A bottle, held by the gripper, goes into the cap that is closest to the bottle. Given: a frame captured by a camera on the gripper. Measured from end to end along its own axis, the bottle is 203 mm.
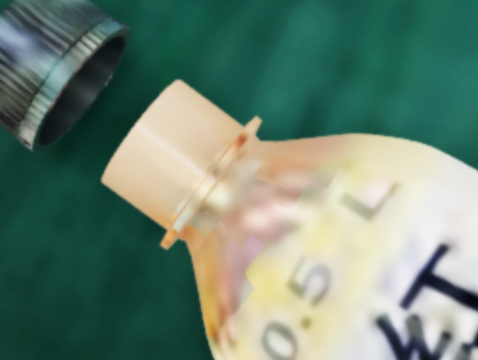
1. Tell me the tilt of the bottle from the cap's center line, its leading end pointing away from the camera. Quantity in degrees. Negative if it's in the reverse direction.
0

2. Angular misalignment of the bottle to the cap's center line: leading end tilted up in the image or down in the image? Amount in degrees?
0°

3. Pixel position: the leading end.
(140, 130)

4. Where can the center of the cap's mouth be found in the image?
(82, 90)

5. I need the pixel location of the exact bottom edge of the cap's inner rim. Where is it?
(41, 145)

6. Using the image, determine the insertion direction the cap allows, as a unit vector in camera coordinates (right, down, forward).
[-0.81, -0.58, 0.02]

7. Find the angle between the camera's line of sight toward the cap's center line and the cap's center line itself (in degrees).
77°

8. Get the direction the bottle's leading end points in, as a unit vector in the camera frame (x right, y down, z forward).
[-0.81, -0.59, 0.02]

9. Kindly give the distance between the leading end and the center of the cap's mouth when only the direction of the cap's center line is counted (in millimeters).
14 mm

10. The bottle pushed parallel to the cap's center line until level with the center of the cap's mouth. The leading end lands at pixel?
(82, 89)

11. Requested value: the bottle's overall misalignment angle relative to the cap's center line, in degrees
0°
